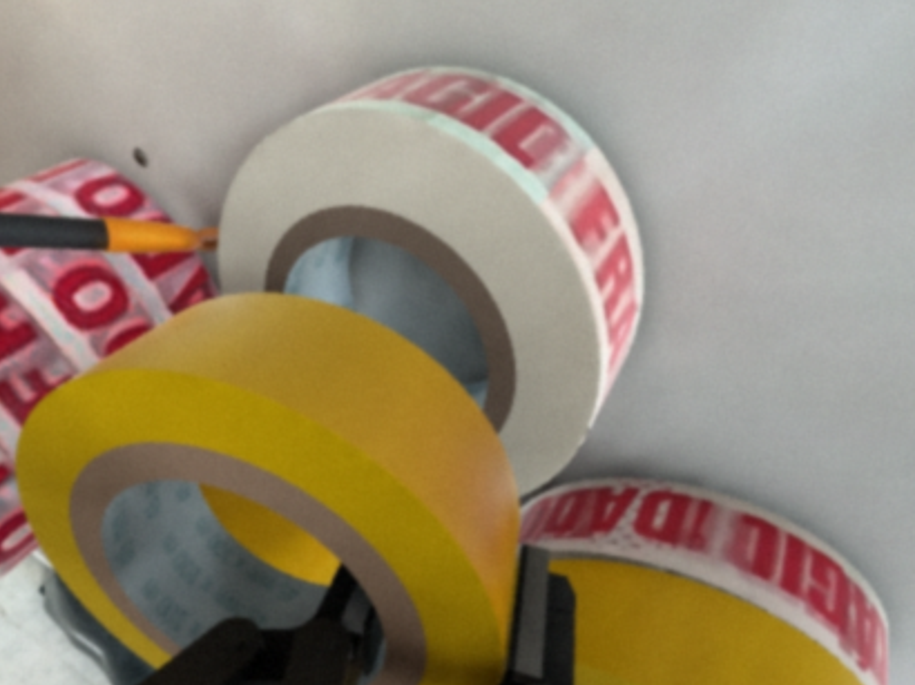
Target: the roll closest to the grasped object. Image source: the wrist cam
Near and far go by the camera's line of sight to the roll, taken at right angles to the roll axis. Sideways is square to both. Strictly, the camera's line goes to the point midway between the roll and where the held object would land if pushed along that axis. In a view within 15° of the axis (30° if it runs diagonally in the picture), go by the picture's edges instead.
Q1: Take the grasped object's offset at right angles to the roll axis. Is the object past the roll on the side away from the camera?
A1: Yes
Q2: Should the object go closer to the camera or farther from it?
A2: Closer
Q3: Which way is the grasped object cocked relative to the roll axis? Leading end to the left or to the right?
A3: Left
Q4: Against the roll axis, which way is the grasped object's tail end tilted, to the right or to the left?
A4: Right
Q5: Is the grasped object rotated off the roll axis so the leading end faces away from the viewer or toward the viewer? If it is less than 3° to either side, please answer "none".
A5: Away
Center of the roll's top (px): [375, 356]
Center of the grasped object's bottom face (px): [302, 499]
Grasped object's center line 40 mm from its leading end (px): [239, 598]
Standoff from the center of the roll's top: 50 mm
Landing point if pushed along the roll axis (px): [385, 406]
